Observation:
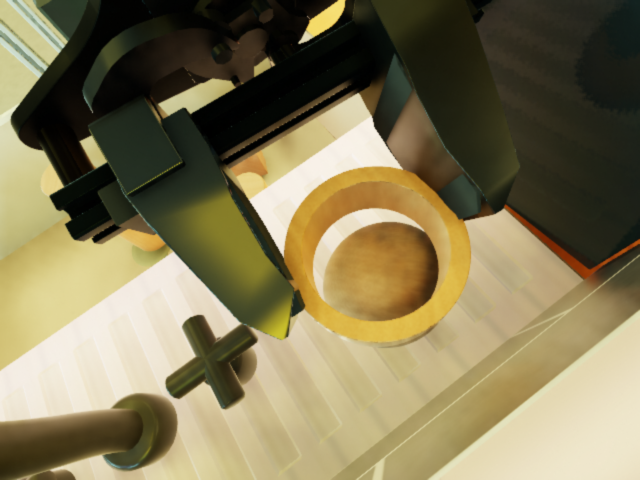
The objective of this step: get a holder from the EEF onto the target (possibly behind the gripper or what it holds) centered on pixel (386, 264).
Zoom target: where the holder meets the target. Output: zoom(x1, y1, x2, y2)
zoom(290, 180, 540, 430)
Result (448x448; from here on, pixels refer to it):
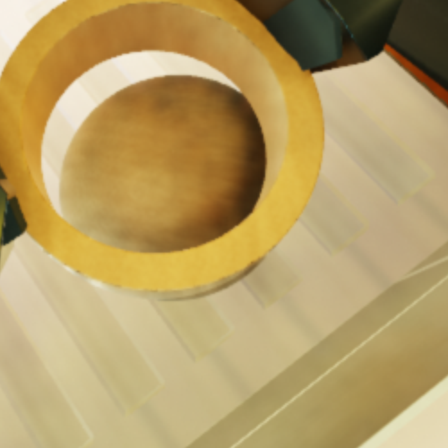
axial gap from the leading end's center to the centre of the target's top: 0.0078 m
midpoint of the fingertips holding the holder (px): [186, 162]
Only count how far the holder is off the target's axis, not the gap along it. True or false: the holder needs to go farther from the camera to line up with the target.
True
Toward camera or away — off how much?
2.5 mm toward the camera.
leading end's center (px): [151, 153]
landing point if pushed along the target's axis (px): [153, 168]
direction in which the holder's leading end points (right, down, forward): [0.14, 0.33, 0.93]
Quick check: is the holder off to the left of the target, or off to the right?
It's off to the left.
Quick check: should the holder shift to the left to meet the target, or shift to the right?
It should shift to the right.
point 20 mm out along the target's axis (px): [170, 102]
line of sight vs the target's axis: 18°
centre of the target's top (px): [173, 151]
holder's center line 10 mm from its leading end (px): [150, 132]
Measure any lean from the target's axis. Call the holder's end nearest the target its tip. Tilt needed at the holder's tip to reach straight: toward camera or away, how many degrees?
Toward, 3°
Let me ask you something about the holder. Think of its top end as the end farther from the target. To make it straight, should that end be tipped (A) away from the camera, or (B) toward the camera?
A
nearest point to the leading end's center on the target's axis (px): [172, 134]
